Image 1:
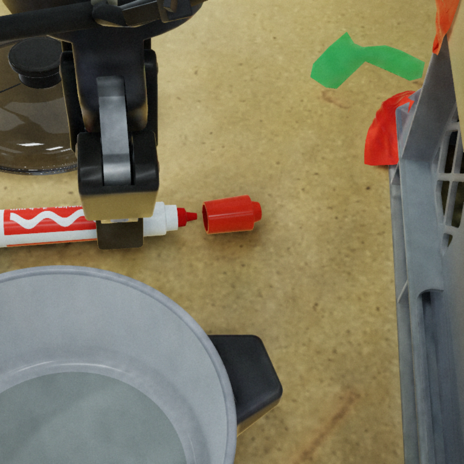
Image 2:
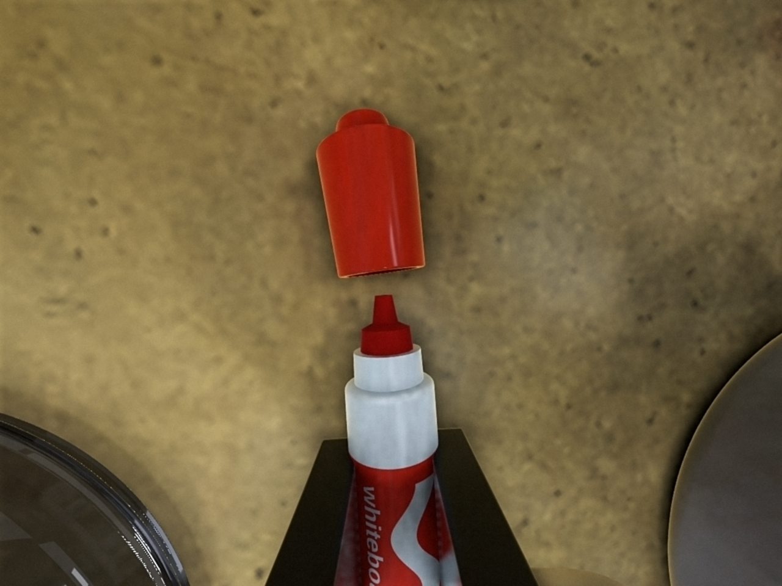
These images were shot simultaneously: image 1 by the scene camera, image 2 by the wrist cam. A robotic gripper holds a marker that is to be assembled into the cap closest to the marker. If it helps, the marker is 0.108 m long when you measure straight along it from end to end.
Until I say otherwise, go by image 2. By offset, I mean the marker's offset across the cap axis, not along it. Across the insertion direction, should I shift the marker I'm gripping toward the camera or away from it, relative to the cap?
I should shift it away from the camera.
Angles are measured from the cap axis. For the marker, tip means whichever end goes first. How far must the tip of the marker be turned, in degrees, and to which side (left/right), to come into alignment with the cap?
4 degrees, left
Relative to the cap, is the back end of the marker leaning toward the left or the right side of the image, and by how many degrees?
Toward the left side, 4 degrees
